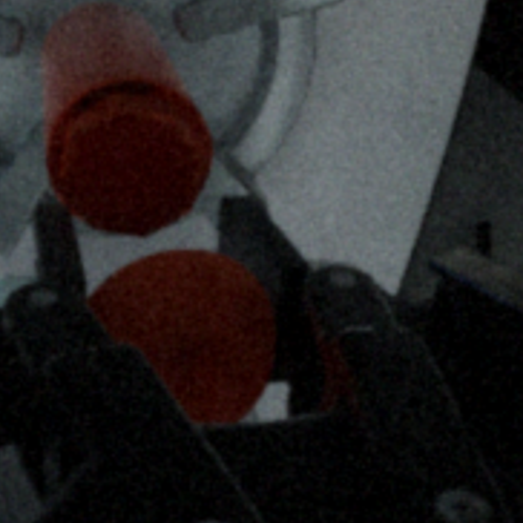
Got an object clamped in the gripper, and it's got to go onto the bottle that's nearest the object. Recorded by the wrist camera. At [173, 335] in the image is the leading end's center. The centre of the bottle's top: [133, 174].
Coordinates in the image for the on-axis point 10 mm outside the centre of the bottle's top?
[136, 198]
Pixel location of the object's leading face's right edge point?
[270, 314]
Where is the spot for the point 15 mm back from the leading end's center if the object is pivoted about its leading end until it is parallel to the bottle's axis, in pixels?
[181, 392]
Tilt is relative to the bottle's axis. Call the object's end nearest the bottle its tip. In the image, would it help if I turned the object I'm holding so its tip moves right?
Yes
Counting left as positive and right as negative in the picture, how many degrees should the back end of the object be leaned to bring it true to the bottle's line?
6°
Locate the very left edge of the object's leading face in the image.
[73, 356]
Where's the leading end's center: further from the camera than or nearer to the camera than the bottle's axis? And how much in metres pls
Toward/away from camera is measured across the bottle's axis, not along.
0.0153 m further
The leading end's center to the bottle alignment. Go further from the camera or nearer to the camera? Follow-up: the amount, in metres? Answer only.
0.0153 m nearer
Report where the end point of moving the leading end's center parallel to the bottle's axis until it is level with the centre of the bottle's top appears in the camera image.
[157, 238]
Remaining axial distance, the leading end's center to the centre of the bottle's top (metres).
0.0333 m
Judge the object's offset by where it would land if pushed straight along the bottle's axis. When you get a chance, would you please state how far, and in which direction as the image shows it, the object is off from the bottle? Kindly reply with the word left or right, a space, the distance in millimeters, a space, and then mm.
right 2.8 mm
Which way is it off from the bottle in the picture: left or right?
Right
